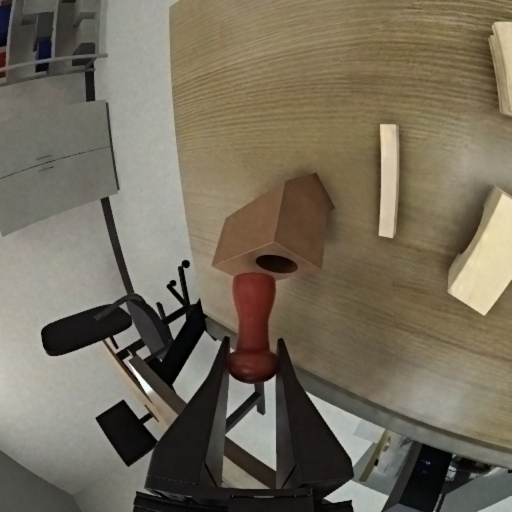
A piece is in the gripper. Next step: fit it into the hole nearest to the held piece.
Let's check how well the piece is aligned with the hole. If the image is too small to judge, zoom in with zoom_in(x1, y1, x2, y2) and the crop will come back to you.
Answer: zoom_in(160, 180, 390, 410)
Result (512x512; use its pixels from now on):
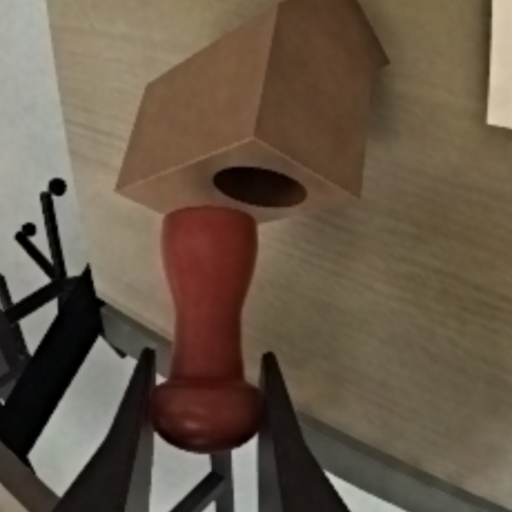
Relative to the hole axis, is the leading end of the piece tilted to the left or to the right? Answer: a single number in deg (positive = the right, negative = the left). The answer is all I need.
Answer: -11
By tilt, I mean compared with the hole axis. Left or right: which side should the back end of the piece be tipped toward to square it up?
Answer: Left
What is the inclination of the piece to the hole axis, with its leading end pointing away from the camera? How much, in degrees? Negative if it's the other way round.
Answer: -1
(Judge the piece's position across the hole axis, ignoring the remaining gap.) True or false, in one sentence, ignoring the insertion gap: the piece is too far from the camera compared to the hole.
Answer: False, it is not too far from the camera.
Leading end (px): x=209, y=220
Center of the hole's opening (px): x=259, y=188
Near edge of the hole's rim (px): x=265, y=168
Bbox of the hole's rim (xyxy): [212, 166, 307, 207]
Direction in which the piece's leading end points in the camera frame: [0.01, -0.92, 0.40]
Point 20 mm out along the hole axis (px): x=246, y=260
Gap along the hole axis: 12.5 mm
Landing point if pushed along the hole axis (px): x=219, y=176
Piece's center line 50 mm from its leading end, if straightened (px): x=165, y=417
